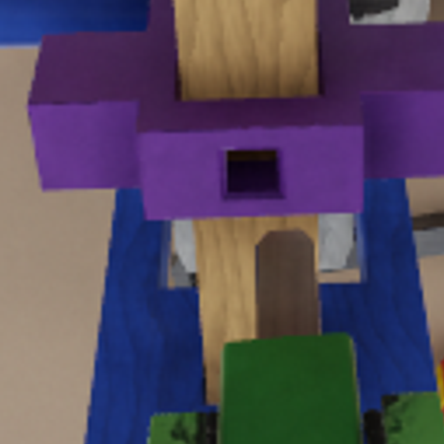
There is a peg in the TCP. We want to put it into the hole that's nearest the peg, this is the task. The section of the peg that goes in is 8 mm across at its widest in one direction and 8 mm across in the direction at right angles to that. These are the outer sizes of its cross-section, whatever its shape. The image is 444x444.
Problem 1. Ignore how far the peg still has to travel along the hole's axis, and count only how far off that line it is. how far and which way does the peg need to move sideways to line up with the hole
4.9 mm left

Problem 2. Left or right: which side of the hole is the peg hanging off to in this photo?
right

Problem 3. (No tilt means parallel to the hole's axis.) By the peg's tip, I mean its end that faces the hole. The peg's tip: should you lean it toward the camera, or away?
toward

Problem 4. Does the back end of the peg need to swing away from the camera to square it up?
Yes

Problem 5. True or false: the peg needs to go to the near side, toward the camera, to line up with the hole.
False
